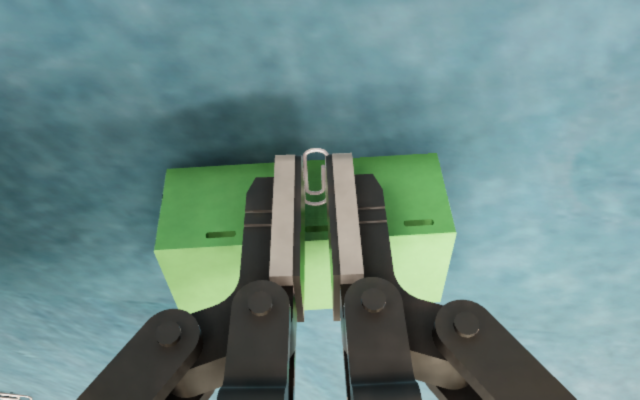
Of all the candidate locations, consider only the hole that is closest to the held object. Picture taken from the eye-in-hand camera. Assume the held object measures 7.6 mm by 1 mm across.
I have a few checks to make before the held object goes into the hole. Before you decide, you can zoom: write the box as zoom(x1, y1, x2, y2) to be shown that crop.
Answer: zoom(250, 120, 400, 270)
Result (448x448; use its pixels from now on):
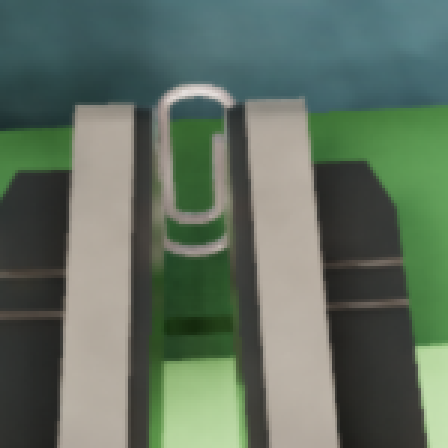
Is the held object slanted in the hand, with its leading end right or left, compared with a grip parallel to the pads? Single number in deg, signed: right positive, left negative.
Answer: 0
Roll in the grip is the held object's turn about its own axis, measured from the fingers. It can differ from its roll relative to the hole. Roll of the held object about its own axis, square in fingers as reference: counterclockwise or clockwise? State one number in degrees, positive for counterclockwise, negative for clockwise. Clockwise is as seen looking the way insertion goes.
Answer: +1
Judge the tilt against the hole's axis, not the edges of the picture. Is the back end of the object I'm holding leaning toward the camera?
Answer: Yes.
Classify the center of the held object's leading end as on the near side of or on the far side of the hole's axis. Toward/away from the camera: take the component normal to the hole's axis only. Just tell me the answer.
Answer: far side
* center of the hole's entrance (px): (208, 324)
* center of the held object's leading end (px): (197, 252)
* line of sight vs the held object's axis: 28°
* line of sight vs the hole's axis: 37°
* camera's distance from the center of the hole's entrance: 17.4 cm
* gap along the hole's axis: 5 mm
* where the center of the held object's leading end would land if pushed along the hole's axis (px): (198, 284)
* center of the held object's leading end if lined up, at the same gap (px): (207, 293)
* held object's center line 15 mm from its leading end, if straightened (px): (190, 147)
